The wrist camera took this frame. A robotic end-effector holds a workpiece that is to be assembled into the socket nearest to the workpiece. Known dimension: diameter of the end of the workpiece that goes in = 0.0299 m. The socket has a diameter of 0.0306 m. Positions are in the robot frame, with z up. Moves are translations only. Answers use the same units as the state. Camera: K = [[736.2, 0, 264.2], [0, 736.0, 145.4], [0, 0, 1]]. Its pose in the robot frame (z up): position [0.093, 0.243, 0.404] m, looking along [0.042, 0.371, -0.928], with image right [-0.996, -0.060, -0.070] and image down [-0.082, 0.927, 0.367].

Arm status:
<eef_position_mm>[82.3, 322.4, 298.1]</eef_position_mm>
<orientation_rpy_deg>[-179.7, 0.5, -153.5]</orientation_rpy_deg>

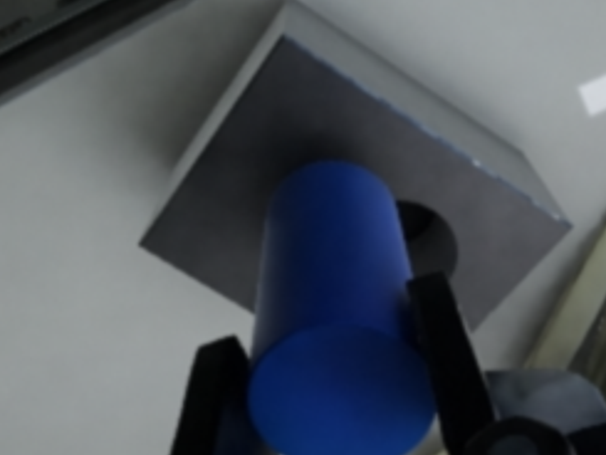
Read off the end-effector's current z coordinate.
298.1
